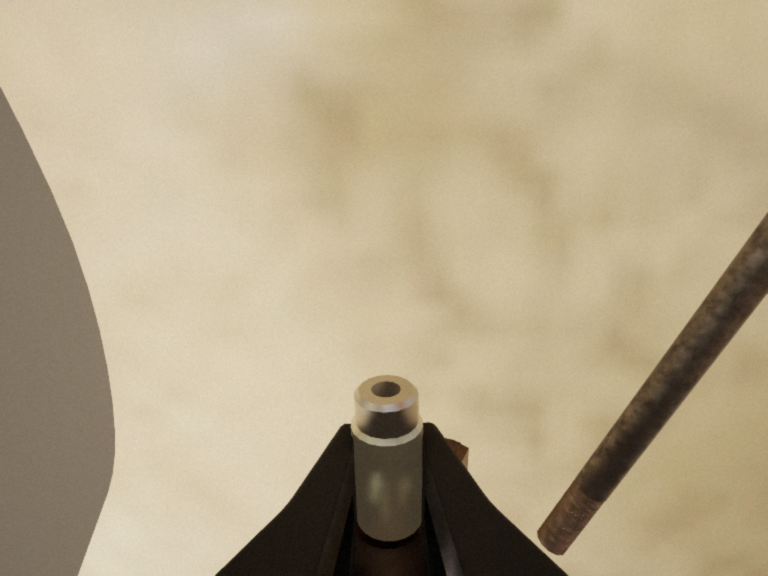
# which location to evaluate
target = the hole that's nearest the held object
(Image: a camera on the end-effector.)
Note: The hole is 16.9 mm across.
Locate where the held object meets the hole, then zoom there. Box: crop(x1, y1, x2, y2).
crop(290, 300, 560, 570)
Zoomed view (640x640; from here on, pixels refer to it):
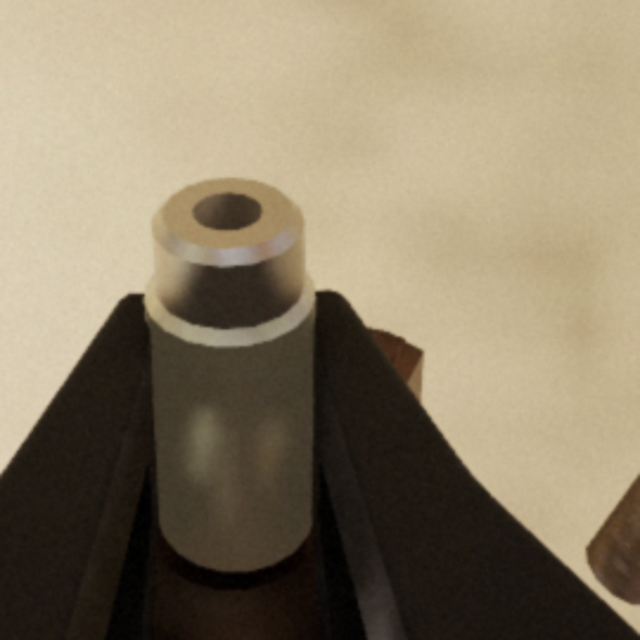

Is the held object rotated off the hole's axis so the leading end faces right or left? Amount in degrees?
right, 1°

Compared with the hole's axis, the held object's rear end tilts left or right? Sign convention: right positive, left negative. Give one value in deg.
-1

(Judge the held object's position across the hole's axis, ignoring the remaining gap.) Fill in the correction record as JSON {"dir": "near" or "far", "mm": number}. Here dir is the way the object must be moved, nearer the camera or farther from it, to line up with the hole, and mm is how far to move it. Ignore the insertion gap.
{"dir": "far", "mm": 2.0}

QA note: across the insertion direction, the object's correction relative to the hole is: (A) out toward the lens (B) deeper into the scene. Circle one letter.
B
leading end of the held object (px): (236, 522)
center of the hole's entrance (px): (232, 515)
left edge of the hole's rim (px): (144, 515)
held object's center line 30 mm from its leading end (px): (228, 251)
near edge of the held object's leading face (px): (237, 585)
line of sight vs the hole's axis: 44°
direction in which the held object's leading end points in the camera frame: [0.03, 0.94, 0.34]
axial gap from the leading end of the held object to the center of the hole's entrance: 1.2 mm
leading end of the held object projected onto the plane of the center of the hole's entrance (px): (236, 532)
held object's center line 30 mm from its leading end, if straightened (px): (233, 252)
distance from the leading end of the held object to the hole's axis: 2.1 mm
